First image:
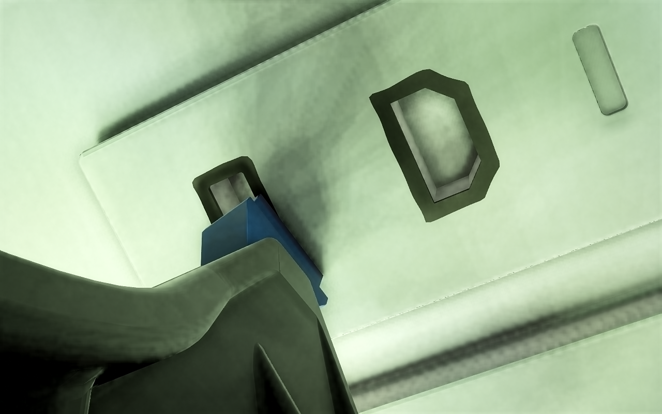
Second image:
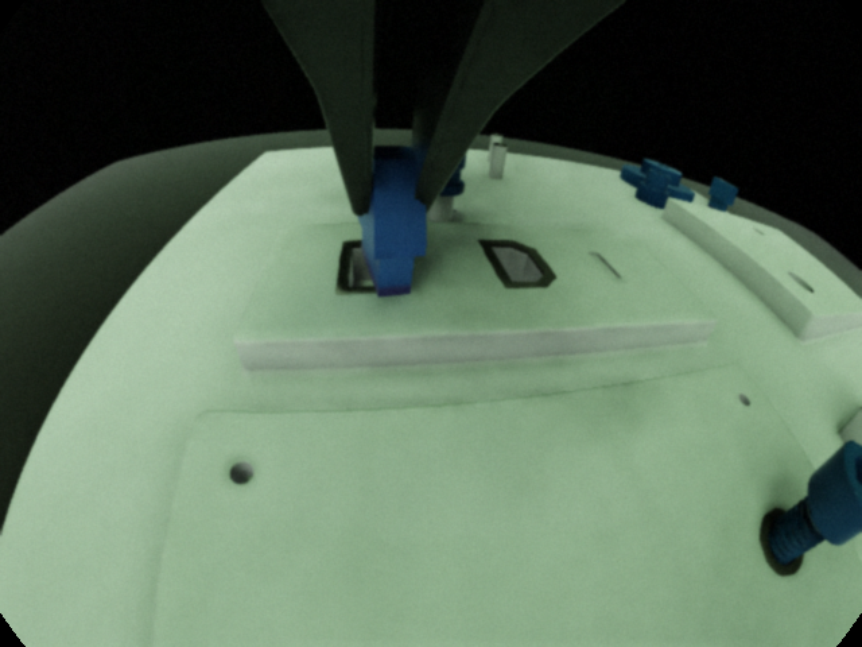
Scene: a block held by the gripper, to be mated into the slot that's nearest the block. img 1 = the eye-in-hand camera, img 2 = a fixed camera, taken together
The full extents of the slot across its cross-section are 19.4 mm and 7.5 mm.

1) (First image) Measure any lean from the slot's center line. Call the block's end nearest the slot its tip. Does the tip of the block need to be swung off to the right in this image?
Yes.
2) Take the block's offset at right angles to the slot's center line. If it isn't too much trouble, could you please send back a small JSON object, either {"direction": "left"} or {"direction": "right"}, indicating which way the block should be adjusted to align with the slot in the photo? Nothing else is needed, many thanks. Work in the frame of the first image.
{"direction": "left"}
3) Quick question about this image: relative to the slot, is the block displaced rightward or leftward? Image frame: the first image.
It's displaced rightward.
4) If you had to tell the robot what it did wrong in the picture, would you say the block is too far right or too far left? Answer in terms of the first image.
I'd say it's too far right.
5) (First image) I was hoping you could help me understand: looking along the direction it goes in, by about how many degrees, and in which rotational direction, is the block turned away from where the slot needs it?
11° counterclockwise
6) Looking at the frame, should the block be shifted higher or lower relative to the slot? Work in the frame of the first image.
Higher
